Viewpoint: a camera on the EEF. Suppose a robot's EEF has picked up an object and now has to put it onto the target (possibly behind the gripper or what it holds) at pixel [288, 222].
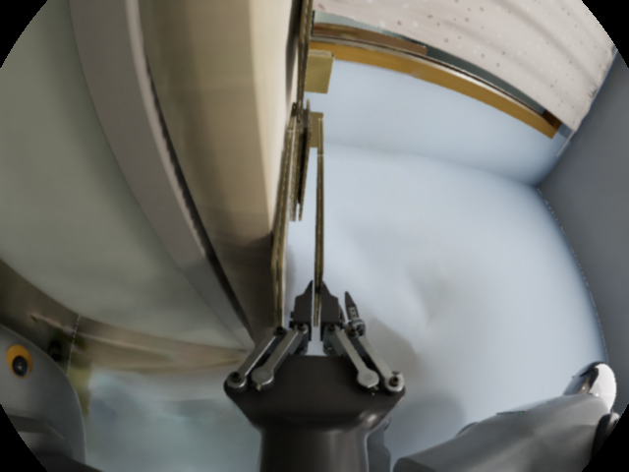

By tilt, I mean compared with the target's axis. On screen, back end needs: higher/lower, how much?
Lower, 2.1°
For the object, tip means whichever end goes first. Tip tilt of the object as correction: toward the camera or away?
As correction, the tip should be tilted 6.2° toward the camera.
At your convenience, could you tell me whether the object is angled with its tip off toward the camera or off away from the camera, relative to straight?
Away
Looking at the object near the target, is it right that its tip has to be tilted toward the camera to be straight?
Yes
